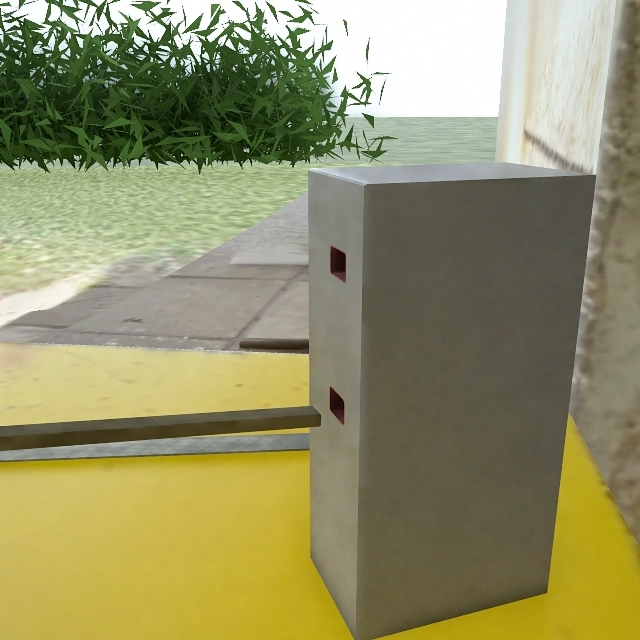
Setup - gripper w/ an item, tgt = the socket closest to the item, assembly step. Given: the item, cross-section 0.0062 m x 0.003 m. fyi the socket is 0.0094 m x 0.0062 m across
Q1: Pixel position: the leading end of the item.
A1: [317, 415]
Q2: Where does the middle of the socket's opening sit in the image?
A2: [336, 405]
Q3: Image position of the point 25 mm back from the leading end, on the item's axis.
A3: [206, 423]
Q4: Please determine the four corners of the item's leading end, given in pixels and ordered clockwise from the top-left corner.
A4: [313, 404], [322, 414], [321, 427], [312, 417]
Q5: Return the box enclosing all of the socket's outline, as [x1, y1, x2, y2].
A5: [329, 385, 344, 426]
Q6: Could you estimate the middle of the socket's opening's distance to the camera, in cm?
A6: 16.1 cm
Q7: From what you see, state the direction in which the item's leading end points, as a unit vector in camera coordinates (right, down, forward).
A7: [0.94, -0.02, 0.34]
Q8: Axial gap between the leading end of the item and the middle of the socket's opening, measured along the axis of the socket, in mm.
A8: 6.0 mm
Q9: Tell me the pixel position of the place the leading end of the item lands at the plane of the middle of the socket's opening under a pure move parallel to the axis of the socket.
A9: [342, 412]
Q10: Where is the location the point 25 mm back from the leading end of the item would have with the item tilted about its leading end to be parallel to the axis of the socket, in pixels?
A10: [206, 432]
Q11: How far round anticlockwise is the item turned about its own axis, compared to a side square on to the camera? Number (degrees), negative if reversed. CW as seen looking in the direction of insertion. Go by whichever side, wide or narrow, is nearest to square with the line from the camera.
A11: -22
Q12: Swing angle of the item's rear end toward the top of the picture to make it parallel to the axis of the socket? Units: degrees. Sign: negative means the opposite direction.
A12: -4
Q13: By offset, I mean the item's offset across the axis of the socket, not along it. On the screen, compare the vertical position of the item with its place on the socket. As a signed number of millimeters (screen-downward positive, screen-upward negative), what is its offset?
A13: +1.7 mm
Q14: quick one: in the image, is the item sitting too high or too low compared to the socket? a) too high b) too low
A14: b
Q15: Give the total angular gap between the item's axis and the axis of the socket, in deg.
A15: 5
